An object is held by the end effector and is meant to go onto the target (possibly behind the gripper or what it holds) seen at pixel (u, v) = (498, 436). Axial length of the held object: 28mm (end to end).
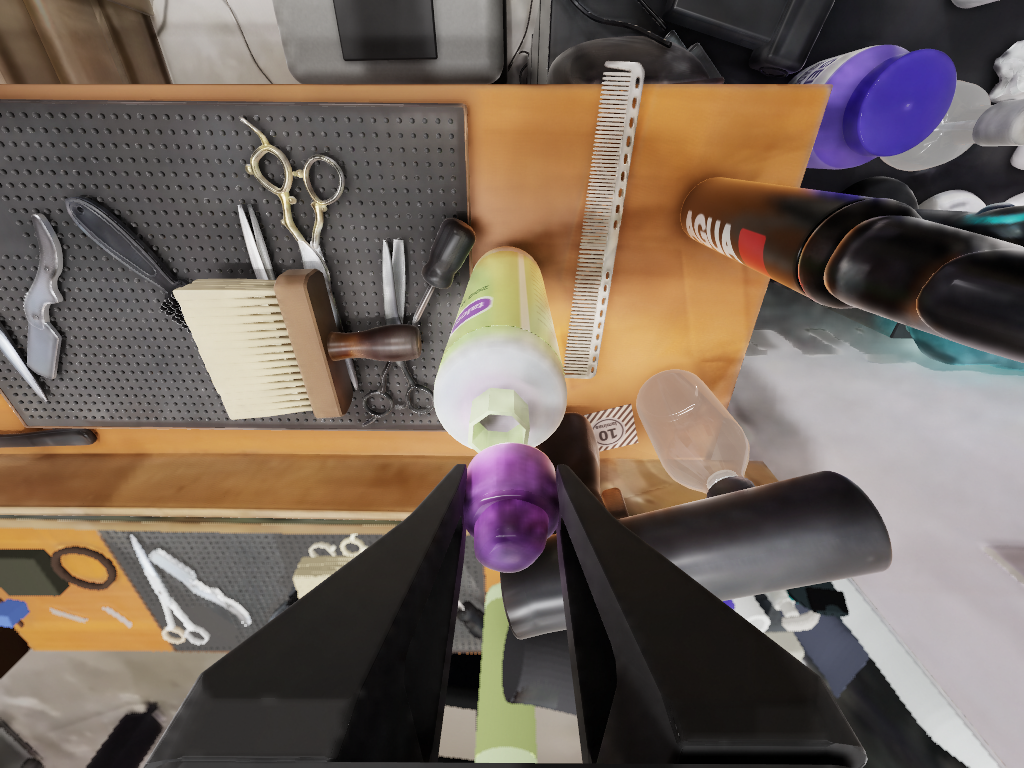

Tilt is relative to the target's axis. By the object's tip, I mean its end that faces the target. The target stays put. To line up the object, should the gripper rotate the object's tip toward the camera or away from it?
Rotate the tip 3° away from the camera.

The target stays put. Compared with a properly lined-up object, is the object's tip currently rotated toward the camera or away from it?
The tip is rotated 3° toward the camera.

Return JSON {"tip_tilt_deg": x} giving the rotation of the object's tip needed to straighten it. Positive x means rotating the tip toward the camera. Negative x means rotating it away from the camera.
{"tip_tilt_deg": -3}

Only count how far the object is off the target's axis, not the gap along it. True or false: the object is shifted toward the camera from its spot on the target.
False

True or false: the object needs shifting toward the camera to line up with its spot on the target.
True

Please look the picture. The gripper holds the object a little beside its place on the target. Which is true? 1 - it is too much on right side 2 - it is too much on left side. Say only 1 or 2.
1
